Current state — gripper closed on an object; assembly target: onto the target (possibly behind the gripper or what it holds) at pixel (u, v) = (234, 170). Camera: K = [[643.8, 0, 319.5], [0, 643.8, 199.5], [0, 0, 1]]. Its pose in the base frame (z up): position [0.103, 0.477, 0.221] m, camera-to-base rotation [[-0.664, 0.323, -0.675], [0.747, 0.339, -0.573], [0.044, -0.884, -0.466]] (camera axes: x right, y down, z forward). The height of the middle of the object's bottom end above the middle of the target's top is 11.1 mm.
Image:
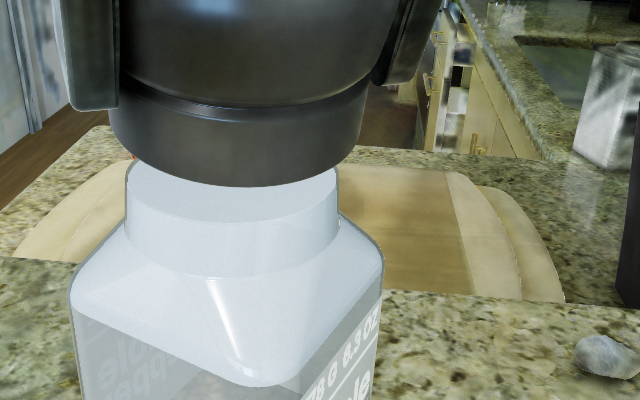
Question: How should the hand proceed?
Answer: Tilt the object's top 3 degrees to the left and 9 degrees further from the camera, pivoting on its bottom. Move the object 0.8 mm to the left. Then guide it straight on.
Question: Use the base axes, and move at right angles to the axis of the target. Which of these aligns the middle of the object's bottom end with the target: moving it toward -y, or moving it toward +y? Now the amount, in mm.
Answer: 0.3 mm -y
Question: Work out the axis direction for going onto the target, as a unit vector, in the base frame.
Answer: [0.00, 0.00, -1.00]
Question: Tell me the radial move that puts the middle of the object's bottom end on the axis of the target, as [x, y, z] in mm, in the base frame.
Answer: [0.8, -0.3, 0.0]
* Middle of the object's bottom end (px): (237, 117)
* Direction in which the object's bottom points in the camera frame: [-0.11, 0.80, 0.60]
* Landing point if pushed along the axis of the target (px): (238, 169)
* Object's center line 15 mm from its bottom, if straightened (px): (236, 39)
